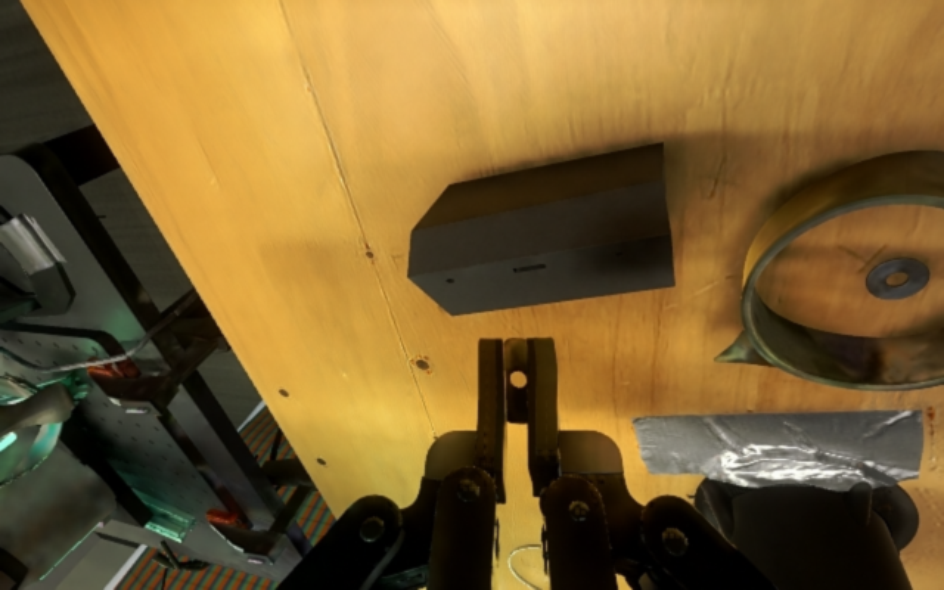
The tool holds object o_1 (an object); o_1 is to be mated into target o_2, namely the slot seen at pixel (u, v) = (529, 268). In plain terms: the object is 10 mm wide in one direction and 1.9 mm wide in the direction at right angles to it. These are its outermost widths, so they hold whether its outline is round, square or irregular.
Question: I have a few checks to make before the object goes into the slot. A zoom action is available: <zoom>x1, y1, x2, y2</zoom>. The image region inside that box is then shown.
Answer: <zoom>380, 180, 670, 470</zoom>
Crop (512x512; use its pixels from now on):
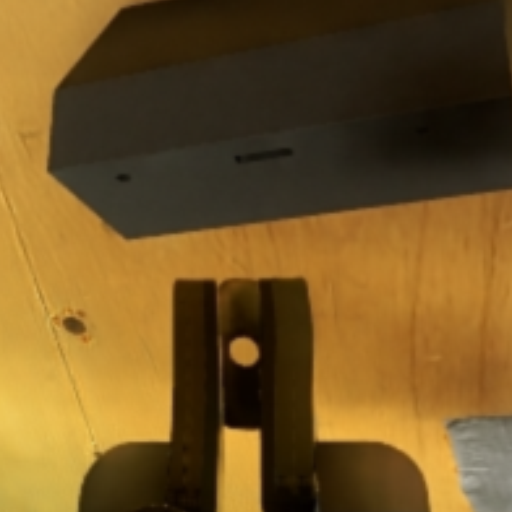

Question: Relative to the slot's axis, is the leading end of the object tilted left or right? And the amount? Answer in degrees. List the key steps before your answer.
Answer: Leading end at (243, 279)
20 mm back along its center line: (244, 393)
If it were straight, that would be at (245, 397)
The difference has a component of 0.6 px left
At about 6.28 px/mm, that's 0.6 / 6.28 = 0.1 mm
Its rear end leans asin(0.1 / 20) = 0° that way
Answer: 0°

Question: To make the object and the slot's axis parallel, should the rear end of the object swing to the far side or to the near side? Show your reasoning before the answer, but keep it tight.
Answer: If it were straight, the object would be seen about 71° from end-on
It's seen about 64° from end-on
Its rear end leans 71 - 64 = 7° to the near side, so its leading end points to the far side
Answer: far side

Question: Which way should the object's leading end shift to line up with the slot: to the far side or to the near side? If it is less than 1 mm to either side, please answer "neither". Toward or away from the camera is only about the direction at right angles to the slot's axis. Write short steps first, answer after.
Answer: Leading end at (243, 279), slot at (263, 155)
Gap along the axis ≈ 30.5 mm
Pushed straight in, it lands at (240, 124)
Its miss has a component of 32.2 px to the near side
Scale that way ≈ 2.49 px/mm
Offset = 32.2 / 2.49 = 12.9 mm
Answer: far side

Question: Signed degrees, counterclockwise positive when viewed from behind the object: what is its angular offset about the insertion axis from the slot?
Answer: -27

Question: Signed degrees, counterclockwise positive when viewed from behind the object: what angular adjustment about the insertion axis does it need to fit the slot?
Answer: +27

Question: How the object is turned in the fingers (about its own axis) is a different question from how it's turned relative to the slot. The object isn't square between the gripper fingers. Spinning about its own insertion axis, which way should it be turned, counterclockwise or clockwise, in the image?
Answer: counterclockwise
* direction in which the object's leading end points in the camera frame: [0.04, -0.86, 0.51]
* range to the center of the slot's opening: 17.6 cm
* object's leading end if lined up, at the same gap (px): (268, 303)
